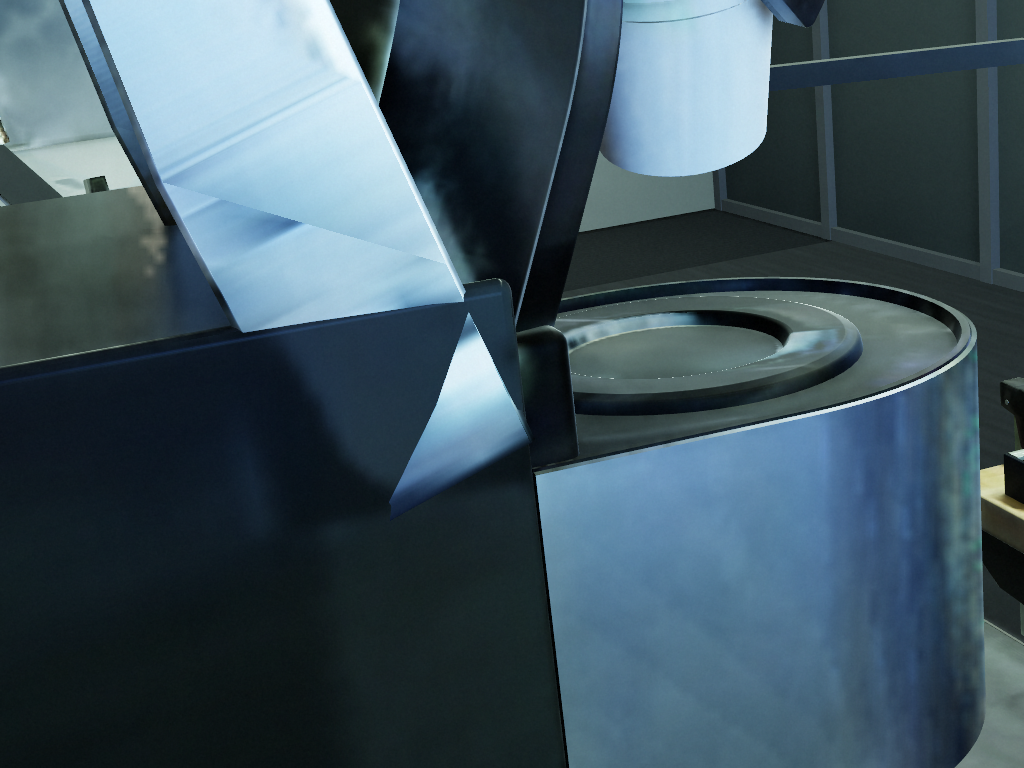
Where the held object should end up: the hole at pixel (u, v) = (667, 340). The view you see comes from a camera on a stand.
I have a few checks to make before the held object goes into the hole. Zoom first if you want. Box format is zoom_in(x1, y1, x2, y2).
zoom_in(310, 0, 890, 580)
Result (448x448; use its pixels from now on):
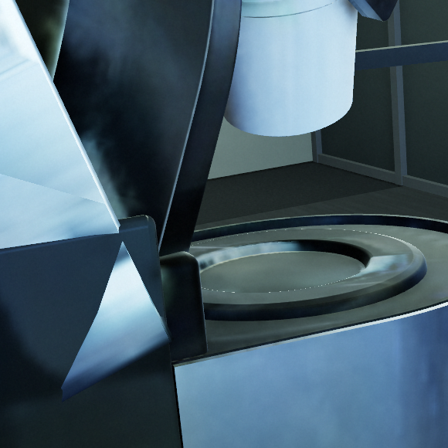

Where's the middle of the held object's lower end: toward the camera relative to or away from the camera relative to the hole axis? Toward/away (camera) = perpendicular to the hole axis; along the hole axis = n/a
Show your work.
Leading end at x=287, y=105, hole at x=275, y=263
Gap along the axis ≈ 44.1 mm
Pushed straight in, it lands at x=298, y=254
Its miss has a component of 6.6 px away from the camera
Scale that way ≈ 0.9 px/mm
Offset = 6.6 / 0.9 = 7.3 mm
=> away

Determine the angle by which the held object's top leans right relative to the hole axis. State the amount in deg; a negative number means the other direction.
0

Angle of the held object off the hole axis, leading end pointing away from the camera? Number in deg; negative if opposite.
21

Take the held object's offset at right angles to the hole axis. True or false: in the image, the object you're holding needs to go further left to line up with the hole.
True

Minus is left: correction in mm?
-6.7 mm
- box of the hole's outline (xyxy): [183, 238, 371, 290]
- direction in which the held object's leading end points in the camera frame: [0.14, 0.78, 0.61]
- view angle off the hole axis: 75°
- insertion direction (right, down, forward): [0.11, 0.95, 0.29]
